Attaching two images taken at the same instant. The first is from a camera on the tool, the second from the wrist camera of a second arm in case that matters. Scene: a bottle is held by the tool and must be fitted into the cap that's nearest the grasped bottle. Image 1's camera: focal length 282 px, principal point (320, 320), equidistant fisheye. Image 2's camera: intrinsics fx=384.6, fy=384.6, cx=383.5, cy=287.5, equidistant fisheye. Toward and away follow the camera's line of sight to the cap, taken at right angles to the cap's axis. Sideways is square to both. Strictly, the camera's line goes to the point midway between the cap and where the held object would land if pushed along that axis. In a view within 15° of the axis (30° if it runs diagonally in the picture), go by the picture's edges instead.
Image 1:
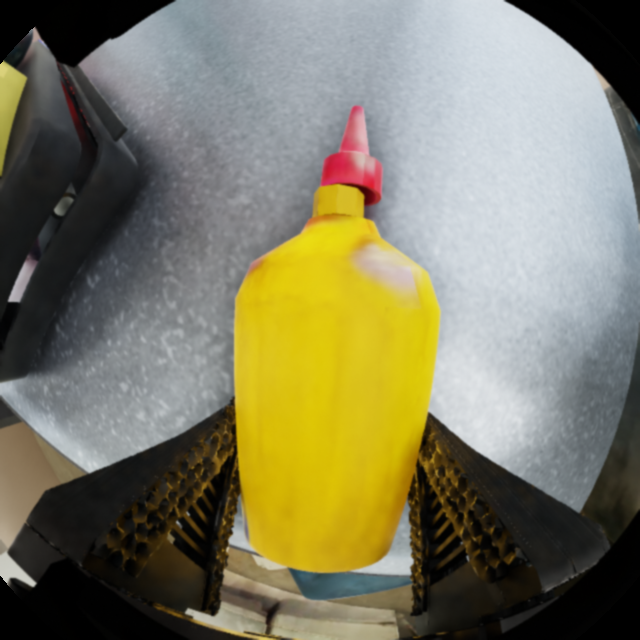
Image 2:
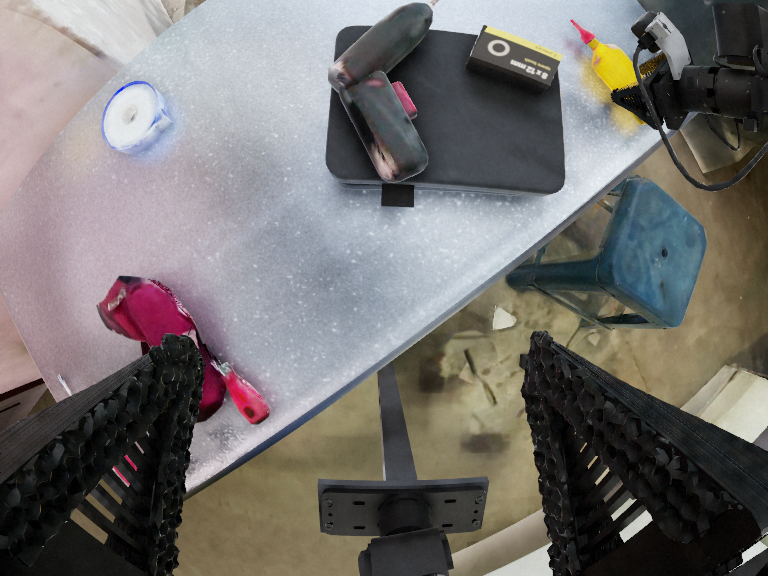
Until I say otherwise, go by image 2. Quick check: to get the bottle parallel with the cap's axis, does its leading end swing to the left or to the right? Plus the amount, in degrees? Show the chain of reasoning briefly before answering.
Leading end at (591, 41)
50 mm back along its center line: (616, 69)
If it were straight, that would be at (615, 70)
The difference has a component of 0.7 px to the right
At about 0.67 px/mm, that's 0.7 / 0.67 = 1.0 mm
Its rear end leans asin(1.0 / 50) = 1° that way, so its leading end points to the left
=> 1 deg right
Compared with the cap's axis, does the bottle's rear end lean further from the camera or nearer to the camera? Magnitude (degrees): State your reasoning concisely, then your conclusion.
If it were straight, the bottle would be seen about 87° from end-on
It's seen about 90° from end-on
Its rear end leans 90 - 87 = 3° further from the camera, so its leading end points nearer to the camera
=> 3 deg further
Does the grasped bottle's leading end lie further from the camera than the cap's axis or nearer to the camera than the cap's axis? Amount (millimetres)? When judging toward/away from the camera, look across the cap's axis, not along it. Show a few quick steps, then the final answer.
Image 2: leading end at (591, 41), cap at (590, 40)
Image 1: leading end at (339, 194), cap at (350, 195)
Let g be the gap along the axis, d the offset away from image 2's camera, and s the offset to the right in image 2
s ≈ -0.2 mm
In image 2 it looks 1.2 mm out along the axis: 1.0 g + 0.06 d = 1.2
In image 1 it looks -3.5 mm across the axis (right is positive): 0.73 d + 0.68 s = -3.5
Solving: g = 1.5 mm, d = -4.6 mm
=> 4.6 mm nearer
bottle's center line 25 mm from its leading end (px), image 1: (334, 273)
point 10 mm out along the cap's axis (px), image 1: (347, 224)
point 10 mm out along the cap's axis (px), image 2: (595, 45)
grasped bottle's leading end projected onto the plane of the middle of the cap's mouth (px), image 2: (590, 40)
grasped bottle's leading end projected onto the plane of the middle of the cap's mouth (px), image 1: (339, 190)
